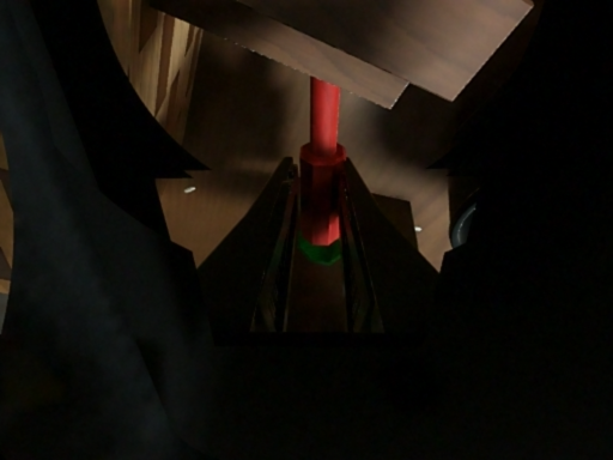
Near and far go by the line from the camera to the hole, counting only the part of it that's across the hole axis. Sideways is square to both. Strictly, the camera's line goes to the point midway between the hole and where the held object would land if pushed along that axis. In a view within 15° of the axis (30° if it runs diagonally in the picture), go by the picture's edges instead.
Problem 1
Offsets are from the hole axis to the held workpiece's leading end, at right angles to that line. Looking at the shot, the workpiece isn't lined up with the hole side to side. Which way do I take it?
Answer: Right
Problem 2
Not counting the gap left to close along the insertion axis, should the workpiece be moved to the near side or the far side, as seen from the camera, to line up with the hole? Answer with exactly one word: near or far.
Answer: far
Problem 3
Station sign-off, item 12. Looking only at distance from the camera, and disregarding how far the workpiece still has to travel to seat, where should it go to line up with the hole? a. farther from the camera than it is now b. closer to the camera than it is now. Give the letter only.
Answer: a
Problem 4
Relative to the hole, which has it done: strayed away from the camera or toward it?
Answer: toward
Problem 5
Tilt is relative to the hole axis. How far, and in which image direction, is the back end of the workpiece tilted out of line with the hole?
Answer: 16.8° to the left
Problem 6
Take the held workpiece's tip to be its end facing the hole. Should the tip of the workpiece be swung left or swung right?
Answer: It should be swung left.
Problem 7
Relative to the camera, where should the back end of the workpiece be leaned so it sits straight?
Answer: Toward the camera
